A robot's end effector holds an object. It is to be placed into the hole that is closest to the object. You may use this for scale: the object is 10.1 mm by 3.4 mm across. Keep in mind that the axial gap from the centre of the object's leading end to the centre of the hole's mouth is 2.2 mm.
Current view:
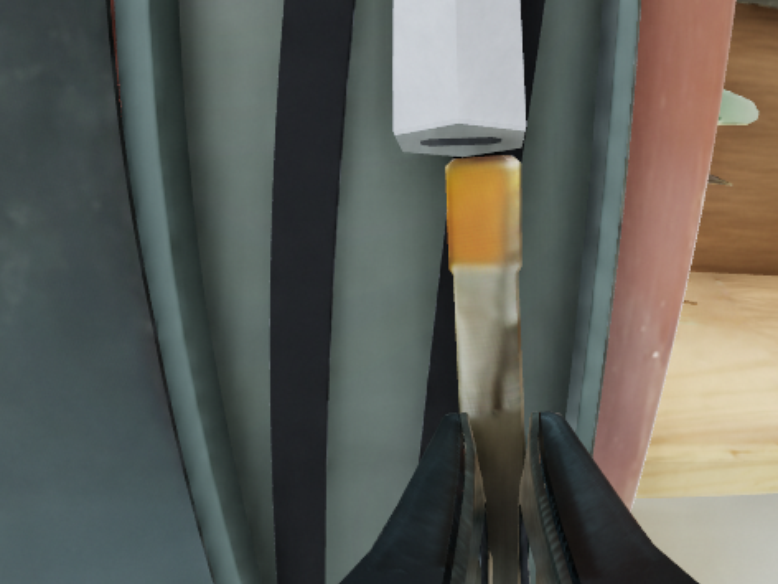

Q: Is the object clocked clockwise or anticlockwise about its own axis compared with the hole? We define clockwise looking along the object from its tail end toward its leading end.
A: Anticlockwise
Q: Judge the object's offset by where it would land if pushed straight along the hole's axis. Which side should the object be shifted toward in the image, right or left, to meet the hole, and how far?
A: Left, 2.9 mm
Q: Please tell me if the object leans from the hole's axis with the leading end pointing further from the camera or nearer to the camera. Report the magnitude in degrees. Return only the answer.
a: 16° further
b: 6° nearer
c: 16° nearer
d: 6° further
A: b
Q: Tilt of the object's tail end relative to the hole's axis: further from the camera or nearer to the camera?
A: Further
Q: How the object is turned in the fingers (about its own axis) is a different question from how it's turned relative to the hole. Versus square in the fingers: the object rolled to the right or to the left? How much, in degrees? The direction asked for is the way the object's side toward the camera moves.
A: 16° left
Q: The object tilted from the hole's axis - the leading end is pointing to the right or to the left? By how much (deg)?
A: 0°
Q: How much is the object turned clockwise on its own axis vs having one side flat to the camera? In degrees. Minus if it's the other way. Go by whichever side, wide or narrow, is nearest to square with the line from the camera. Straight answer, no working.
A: -15
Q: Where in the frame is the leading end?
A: [483, 157]
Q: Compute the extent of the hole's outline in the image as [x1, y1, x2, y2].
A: [419, 137, 501, 146]
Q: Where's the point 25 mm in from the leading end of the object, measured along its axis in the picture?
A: [490, 345]
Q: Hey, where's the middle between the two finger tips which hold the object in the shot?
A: [495, 452]
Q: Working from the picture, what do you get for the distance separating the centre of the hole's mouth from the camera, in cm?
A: 10.0 cm
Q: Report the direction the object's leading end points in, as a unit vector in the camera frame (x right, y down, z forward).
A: [-0.04, -1.00, 0.05]
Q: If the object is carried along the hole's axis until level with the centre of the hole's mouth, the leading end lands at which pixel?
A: [482, 142]
